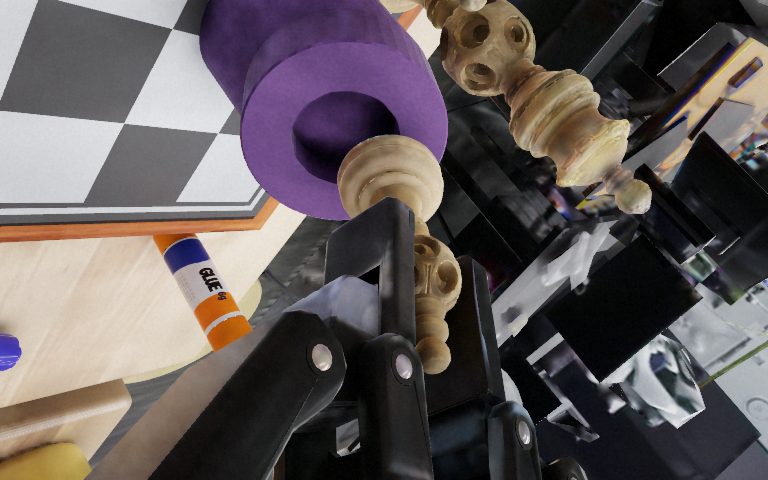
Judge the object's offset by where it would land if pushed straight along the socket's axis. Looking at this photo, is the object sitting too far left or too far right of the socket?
It's sitting too far right.
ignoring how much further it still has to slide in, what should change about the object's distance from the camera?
make it closer
